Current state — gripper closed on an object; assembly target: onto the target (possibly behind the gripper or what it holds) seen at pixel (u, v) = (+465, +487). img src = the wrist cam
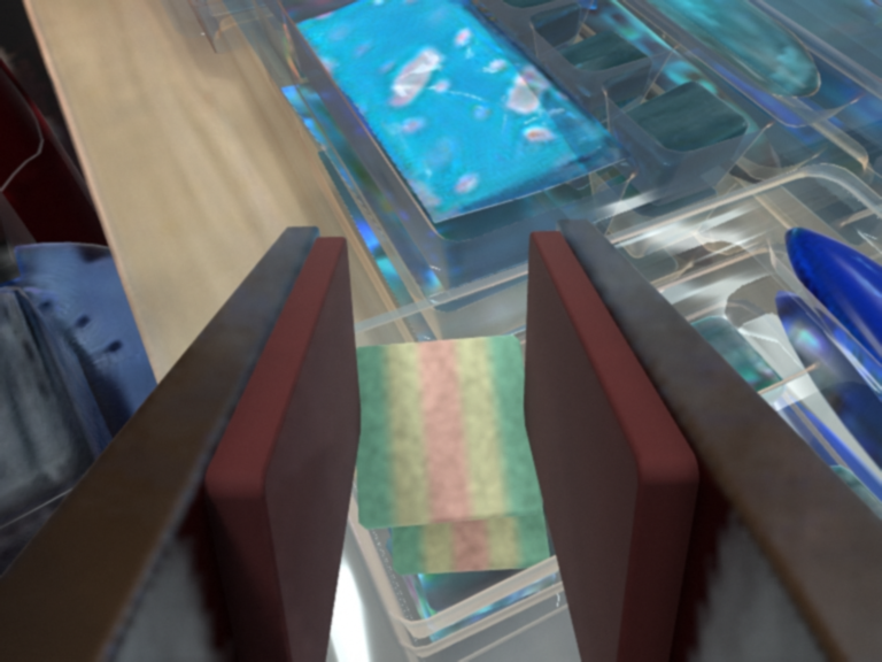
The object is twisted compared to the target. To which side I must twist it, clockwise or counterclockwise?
Clockwise
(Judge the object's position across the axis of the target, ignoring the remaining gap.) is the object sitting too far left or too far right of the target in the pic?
too far left
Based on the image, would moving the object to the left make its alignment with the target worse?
Yes
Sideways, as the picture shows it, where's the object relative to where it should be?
Too far left
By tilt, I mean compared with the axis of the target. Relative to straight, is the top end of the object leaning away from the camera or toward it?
It leans 14 degrees toward the camera.
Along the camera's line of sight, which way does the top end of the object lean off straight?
Toward the camera
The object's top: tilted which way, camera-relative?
Toward the camera.
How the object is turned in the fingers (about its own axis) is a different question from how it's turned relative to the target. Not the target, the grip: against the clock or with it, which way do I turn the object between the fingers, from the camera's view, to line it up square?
with
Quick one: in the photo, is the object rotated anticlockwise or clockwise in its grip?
It's rotated anticlockwise in its grip.
